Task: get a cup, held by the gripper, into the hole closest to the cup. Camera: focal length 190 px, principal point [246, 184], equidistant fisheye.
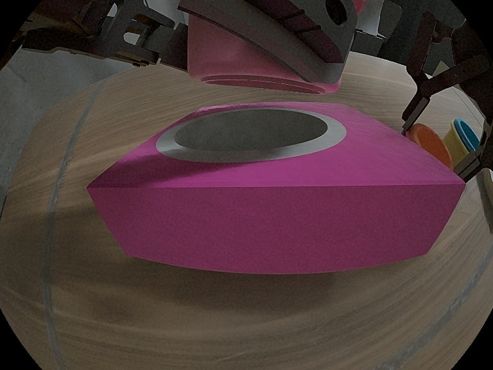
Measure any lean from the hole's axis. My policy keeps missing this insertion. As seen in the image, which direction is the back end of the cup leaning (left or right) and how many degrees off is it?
Right, 9 degrees
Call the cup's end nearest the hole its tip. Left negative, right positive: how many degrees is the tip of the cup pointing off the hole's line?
-9°
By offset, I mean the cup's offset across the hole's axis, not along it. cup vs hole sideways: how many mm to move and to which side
6.3 mm, left
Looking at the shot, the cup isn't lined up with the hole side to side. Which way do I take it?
Left
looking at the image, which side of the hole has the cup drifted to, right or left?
right
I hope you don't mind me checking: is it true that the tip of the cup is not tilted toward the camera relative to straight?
No
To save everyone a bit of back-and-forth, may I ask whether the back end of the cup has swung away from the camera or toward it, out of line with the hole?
Away
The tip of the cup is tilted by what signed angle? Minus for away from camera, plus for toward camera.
+5°
